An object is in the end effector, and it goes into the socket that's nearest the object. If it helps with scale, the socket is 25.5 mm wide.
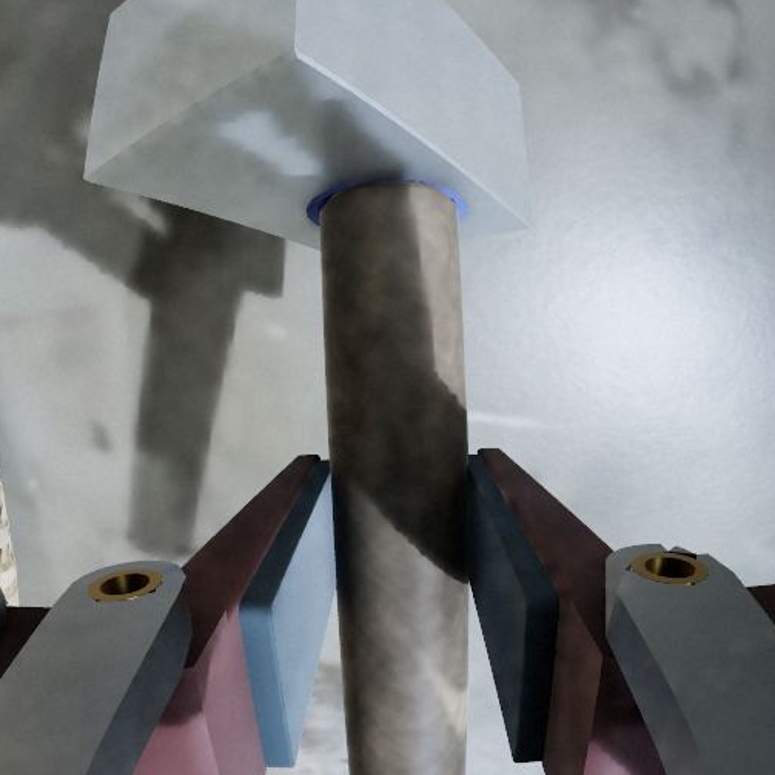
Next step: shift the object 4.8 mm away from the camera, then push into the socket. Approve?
Yes. It's already straight, so go ahead.
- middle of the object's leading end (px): [387, 203]
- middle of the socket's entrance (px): [386, 211]
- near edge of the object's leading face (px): [387, 176]
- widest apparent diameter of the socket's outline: 140 px
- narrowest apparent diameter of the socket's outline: 51 px
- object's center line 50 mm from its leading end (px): [399, 487]
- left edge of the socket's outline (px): [316, 214]
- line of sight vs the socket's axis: 68°
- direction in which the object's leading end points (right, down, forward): [-0.04, -0.99, -0.13]
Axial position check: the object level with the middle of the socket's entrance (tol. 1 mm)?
yes
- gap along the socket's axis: 0.4 mm
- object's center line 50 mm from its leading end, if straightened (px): [394, 487]
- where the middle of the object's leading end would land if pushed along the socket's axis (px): [387, 201]
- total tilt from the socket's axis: 1°
